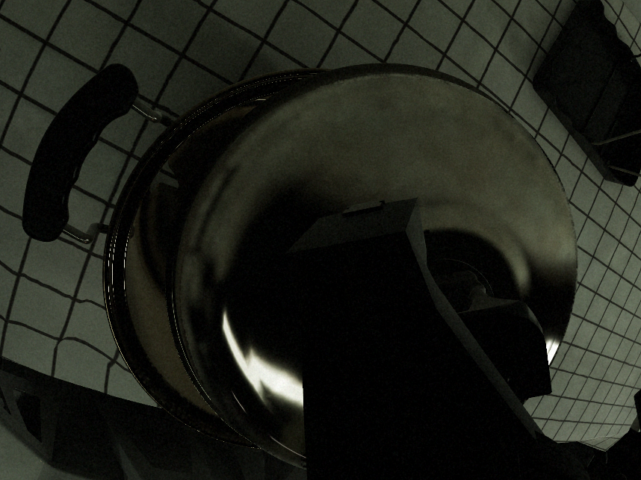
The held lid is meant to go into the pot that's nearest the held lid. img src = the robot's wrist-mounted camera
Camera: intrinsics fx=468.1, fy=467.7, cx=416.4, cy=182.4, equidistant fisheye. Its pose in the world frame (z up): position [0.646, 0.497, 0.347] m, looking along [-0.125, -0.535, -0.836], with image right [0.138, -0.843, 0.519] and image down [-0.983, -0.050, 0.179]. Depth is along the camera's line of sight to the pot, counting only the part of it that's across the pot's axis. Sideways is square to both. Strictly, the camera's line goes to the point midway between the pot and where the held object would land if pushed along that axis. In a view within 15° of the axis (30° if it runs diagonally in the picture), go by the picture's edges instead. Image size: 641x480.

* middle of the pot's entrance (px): (319, 285)
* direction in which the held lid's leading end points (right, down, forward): [-0.42, -0.09, 0.90]
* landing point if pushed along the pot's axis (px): (364, 265)
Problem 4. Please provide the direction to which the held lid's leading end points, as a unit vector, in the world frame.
[-0.08, -0.13, -0.99]
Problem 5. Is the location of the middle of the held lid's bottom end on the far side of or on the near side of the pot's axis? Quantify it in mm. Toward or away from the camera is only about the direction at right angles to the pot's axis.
12.3 mm to the far side
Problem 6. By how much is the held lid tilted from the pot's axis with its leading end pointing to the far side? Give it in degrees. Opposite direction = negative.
9
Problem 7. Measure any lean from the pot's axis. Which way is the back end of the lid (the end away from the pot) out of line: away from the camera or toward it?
Toward it
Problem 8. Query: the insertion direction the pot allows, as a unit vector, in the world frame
[0.00, 0.00, -1.00]
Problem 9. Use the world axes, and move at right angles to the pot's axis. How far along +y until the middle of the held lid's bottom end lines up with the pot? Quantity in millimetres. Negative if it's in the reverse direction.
25.1
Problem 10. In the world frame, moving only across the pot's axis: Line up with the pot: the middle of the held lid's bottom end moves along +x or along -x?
-x
